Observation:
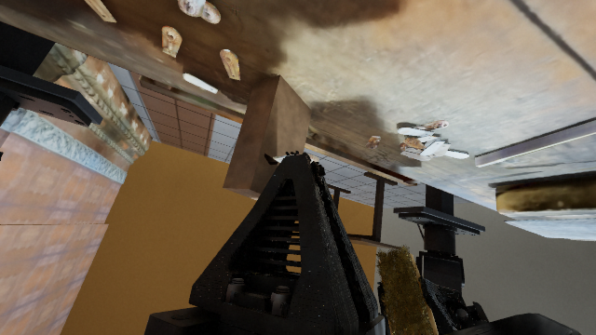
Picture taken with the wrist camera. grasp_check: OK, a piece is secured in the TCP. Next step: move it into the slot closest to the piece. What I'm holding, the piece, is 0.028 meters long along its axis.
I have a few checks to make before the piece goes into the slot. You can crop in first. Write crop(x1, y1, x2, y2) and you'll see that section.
crop(220, 90, 350, 220)
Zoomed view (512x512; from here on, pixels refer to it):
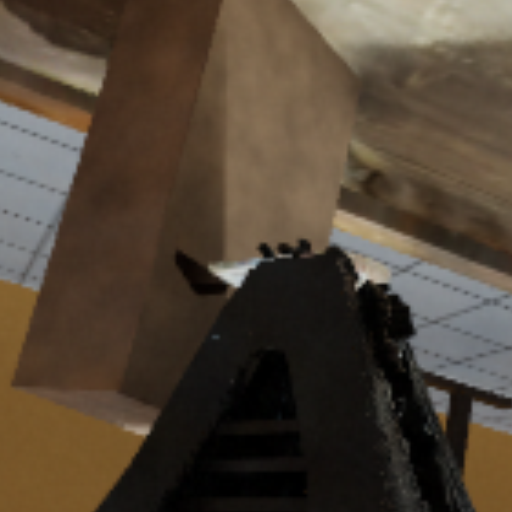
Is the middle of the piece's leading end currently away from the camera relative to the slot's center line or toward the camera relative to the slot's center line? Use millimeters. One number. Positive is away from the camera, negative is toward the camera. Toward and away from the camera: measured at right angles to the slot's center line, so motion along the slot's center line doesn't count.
-9
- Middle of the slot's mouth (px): (200, 280)
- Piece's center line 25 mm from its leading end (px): (365, 271)
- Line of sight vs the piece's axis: 51°
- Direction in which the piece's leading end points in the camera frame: [-0.83, 0.02, 0.56]
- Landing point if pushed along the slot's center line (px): (165, 280)
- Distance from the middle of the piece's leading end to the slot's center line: 9 mm
